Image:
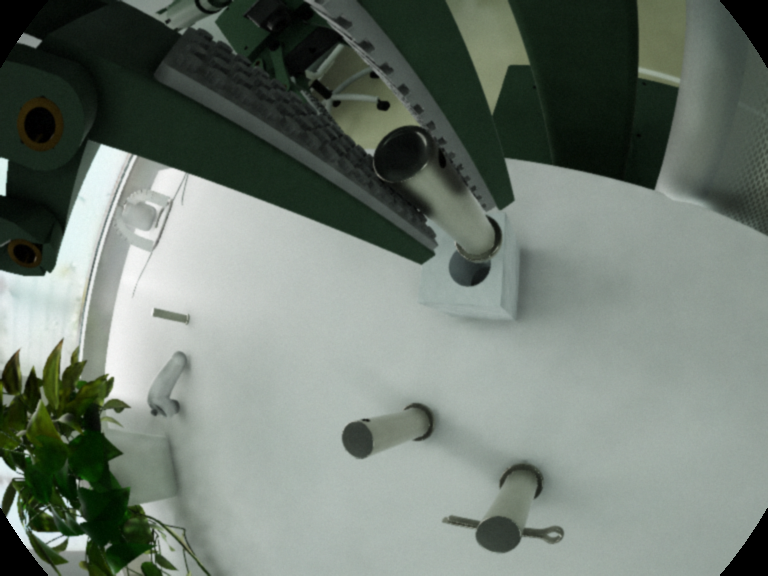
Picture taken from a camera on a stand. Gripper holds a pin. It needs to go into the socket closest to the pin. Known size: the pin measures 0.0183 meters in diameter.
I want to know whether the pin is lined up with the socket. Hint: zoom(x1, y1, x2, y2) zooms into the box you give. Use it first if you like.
zoom(340, 130, 600, 390)
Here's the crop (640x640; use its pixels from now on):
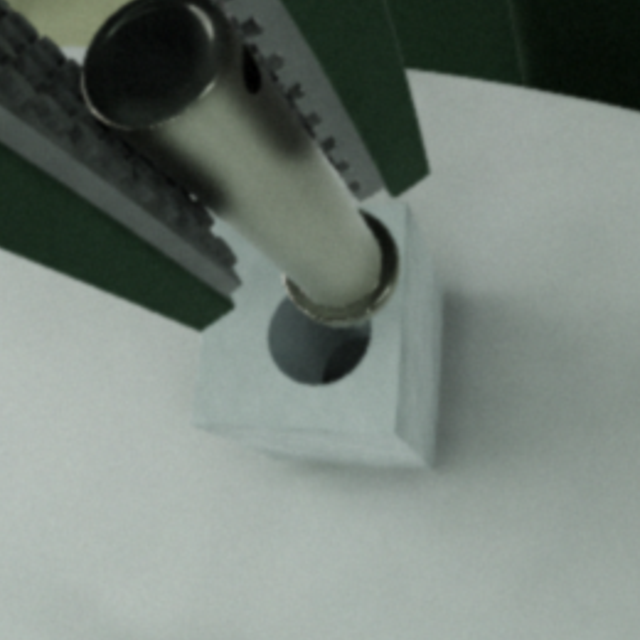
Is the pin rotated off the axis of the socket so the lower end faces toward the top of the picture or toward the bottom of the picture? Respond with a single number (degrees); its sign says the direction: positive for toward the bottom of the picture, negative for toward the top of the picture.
-6.4
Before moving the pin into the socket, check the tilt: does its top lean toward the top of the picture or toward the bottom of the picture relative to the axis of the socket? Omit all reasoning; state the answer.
down
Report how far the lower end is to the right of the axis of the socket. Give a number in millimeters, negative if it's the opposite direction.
+13.5
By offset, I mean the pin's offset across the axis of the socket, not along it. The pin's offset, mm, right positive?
13.5 mm
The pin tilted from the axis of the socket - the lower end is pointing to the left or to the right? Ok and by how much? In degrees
1.9° left
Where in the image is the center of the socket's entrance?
(318, 332)
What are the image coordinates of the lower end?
(343, 269)
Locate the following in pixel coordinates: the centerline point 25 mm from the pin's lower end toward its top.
(297, 214)
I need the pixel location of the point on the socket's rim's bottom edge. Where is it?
(323, 385)
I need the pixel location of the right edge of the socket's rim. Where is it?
(371, 322)
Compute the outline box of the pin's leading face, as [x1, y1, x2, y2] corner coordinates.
[286, 212, 401, 327]
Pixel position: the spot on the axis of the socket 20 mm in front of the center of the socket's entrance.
(284, 298)
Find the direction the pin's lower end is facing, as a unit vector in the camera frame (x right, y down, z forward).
[0.51, 0.12, 0.85]
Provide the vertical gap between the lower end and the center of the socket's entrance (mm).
31.1
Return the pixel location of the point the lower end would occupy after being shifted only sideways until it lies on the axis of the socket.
(260, 274)
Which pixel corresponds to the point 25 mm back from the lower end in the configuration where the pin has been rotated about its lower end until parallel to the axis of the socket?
(288, 195)
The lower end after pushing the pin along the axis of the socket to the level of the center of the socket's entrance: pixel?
(386, 329)
